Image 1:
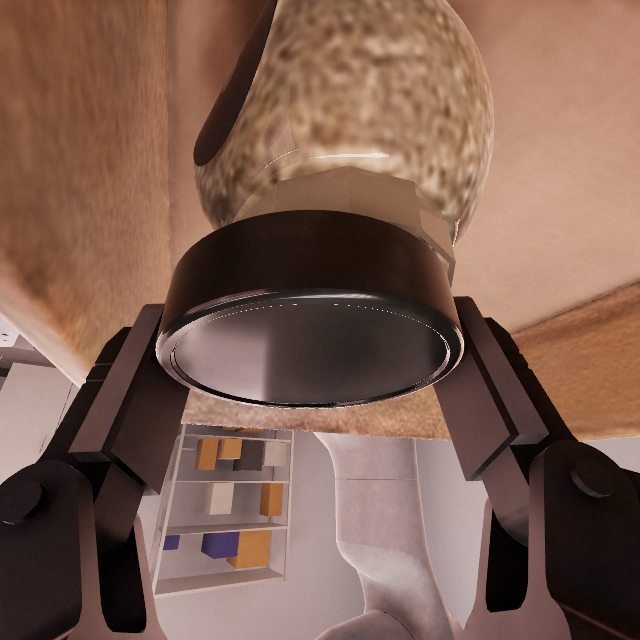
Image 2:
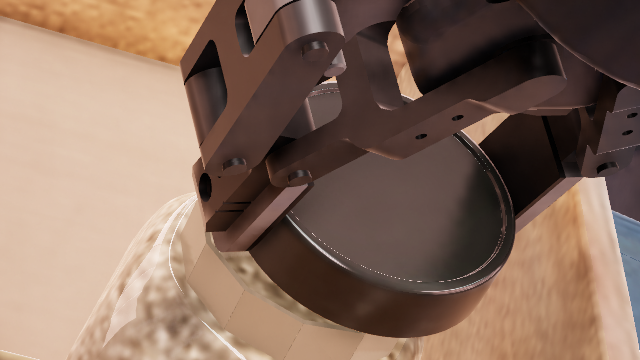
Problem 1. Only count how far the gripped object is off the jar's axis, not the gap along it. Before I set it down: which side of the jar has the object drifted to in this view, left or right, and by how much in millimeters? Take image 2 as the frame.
Right, 8.1 millimeters
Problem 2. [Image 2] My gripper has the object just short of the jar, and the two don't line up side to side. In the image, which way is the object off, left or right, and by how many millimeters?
Right, 8.1 mm
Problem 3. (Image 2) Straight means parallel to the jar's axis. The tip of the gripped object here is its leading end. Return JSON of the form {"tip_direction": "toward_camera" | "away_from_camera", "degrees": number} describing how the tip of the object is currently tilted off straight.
{"tip_direction": "away_from_camera", "degrees": 3.8}
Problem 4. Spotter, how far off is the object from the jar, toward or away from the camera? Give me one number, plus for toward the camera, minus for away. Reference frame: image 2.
-2.9 mm
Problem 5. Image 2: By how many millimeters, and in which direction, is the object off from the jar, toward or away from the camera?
2.9 mm away from the camera
